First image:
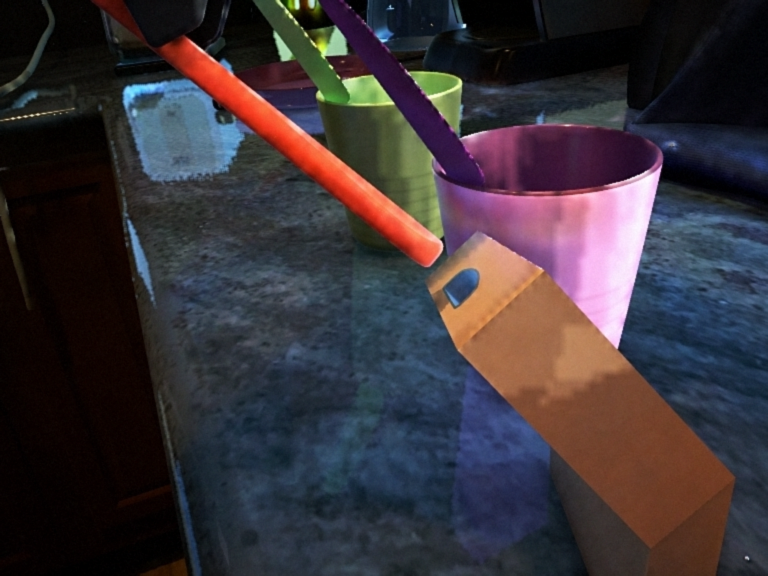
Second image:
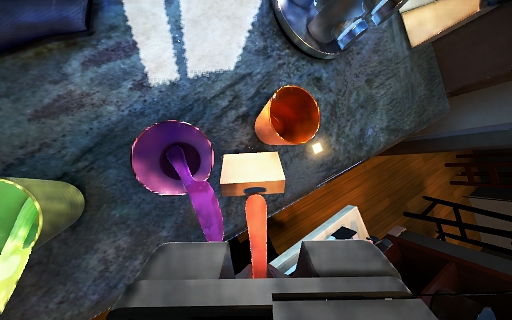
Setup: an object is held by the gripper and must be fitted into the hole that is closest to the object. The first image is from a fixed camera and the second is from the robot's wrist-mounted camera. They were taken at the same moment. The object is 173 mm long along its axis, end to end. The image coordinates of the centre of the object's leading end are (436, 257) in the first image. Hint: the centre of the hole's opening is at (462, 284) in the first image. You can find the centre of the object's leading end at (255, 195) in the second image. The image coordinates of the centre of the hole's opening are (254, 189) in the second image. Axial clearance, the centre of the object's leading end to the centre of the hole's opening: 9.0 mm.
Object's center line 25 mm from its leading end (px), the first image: (352, 189)
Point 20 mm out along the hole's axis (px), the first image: (403, 222)
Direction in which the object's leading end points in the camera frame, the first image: [0.78, 0.61, 0.12]
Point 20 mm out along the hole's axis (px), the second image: (256, 203)
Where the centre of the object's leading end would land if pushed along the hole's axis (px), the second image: (255, 189)
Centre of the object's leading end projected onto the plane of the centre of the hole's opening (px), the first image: (462, 284)
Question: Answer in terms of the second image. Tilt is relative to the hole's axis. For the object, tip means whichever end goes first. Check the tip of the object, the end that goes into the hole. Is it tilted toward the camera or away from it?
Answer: Toward the camera
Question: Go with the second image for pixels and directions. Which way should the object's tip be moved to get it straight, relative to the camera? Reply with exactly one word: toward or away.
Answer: away
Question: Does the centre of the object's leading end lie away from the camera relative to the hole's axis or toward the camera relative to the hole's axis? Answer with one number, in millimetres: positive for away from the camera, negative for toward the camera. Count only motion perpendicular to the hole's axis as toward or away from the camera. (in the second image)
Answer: 0
